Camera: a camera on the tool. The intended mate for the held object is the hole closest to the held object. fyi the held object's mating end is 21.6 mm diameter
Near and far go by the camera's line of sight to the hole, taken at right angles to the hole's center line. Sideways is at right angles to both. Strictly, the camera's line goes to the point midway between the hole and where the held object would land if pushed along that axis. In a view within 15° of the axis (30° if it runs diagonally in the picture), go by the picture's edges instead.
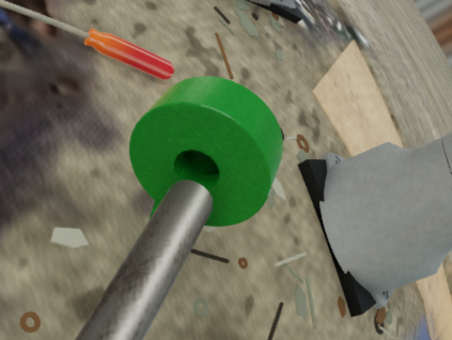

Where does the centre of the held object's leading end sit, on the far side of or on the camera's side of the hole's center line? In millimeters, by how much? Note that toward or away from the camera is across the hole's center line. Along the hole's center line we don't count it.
far side, 2.8 mm

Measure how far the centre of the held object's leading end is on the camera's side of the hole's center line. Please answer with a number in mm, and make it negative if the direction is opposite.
-2.8

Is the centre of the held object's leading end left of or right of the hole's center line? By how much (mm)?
right, 4.6 mm

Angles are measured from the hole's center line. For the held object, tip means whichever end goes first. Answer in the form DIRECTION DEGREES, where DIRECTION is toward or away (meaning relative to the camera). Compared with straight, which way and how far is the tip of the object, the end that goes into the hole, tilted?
toward 5.9

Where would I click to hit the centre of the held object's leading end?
[192, 196]

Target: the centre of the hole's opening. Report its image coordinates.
[196, 170]

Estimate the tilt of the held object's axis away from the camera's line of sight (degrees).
50.5°

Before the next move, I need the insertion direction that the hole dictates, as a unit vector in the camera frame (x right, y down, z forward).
[0.40, -0.69, 0.60]

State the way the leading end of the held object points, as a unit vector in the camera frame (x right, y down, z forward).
[0.43, -0.74, 0.51]

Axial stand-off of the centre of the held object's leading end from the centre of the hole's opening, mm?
13.6 mm

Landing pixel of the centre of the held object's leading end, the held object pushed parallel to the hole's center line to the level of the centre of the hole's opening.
[202, 179]

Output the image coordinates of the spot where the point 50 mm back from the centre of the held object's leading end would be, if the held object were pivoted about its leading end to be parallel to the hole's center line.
[146, 275]
